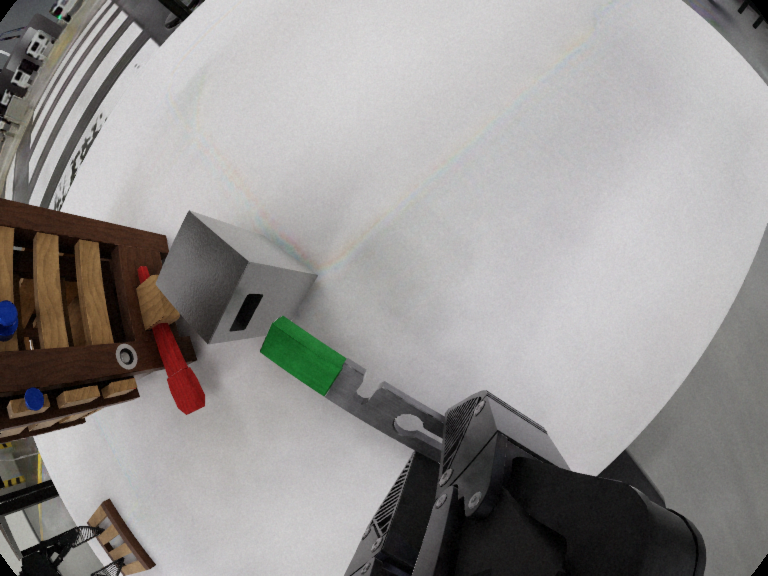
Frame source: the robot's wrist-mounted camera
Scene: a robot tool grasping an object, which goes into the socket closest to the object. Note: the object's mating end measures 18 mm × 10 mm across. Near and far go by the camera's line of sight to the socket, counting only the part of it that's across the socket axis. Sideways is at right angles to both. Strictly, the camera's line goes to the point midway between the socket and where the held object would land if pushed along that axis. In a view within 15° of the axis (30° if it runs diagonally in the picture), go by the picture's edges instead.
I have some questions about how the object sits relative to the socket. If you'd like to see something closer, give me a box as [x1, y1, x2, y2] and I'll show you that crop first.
[160, 240, 400, 480]
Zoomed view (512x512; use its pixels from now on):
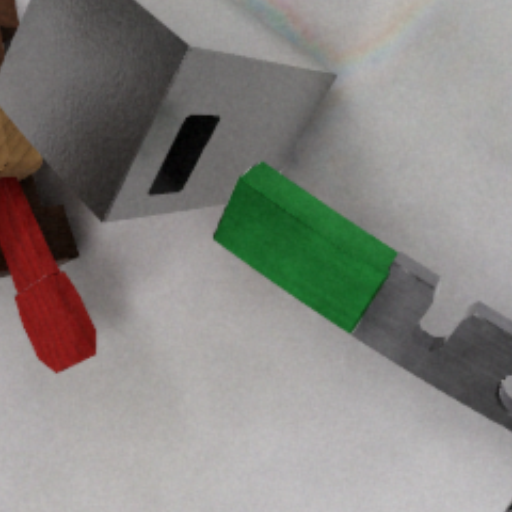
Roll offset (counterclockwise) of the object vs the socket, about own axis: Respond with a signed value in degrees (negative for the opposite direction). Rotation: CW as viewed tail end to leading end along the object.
15
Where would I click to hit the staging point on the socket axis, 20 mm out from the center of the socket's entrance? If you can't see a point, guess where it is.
(248, 211)
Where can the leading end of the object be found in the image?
(235, 199)
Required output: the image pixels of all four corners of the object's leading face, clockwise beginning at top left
(237, 175), (262, 157), (234, 220), (209, 240)
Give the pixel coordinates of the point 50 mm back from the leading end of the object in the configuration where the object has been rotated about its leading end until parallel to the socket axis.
(429, 353)
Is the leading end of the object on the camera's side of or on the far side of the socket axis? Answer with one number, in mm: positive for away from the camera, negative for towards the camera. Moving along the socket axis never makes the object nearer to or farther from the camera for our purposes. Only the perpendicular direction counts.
-0.4
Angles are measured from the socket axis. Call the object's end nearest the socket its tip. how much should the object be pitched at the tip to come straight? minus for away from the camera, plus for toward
-9°
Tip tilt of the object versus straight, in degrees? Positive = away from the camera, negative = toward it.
-9°
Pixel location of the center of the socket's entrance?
(184, 155)
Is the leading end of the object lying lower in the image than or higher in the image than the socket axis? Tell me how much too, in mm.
higher, 0.2 mm
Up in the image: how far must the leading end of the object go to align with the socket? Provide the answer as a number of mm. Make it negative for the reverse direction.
-0.2
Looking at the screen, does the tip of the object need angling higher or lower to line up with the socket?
Higher
